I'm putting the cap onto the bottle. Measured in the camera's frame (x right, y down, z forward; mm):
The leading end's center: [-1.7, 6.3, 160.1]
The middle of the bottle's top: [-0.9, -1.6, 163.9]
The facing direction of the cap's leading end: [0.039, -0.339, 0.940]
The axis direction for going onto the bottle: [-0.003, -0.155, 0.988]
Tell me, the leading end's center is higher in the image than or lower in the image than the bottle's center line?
lower

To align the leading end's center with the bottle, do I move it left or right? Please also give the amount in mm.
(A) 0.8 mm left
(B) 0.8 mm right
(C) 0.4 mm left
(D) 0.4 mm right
B

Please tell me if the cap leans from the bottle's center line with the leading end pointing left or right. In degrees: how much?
right, 2.4°

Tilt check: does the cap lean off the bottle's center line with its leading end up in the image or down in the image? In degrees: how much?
up, 10.9°
